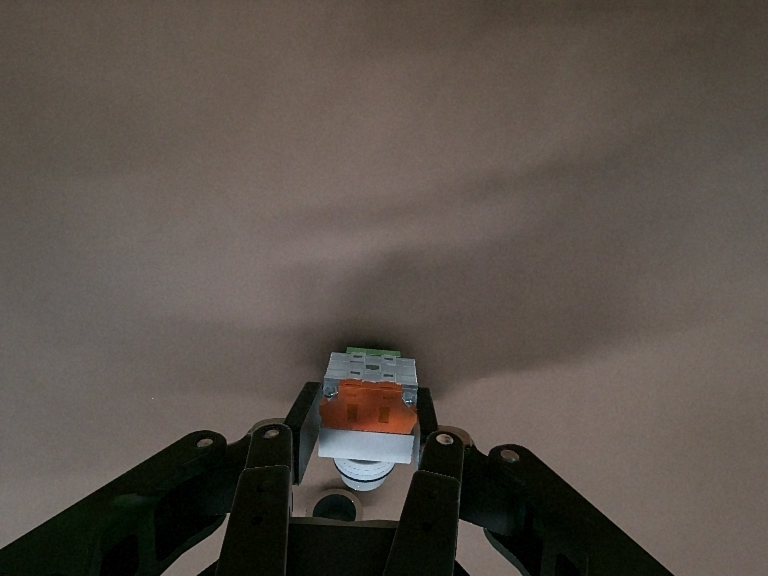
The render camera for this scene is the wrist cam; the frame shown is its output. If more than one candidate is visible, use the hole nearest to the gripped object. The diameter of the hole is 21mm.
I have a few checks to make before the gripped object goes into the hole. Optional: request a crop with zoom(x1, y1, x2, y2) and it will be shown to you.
zoom(160, 246, 490, 576)
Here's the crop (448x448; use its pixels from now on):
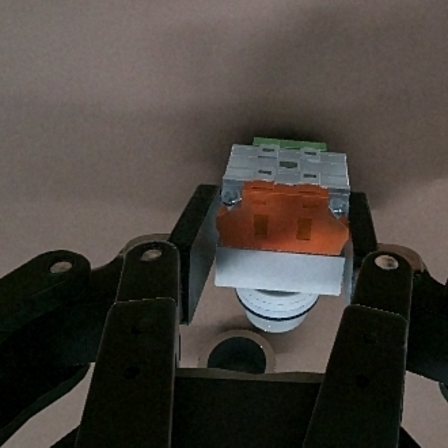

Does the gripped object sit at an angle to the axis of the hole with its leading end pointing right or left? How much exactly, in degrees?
Left, 0.6°

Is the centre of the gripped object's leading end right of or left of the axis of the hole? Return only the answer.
Right

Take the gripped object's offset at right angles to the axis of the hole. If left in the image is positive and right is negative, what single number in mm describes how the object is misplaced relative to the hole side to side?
-12.5 mm

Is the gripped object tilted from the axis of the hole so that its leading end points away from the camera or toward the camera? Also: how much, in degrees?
Toward, 0.3°

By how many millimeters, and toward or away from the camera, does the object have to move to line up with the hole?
3.7 mm away from the camera.

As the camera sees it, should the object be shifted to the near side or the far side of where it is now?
the far side

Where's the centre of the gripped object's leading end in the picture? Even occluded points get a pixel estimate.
[276, 305]

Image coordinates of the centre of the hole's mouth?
[236, 363]

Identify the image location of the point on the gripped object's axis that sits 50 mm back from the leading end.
[287, 178]

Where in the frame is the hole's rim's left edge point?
[206, 363]

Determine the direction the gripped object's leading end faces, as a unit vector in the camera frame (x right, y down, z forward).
[-0.08, 0.93, 0.36]

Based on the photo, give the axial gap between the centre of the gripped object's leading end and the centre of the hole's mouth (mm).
32.4 mm

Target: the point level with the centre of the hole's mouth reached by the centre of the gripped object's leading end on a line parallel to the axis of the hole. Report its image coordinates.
[271, 373]

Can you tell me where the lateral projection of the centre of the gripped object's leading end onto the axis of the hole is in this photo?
[239, 295]
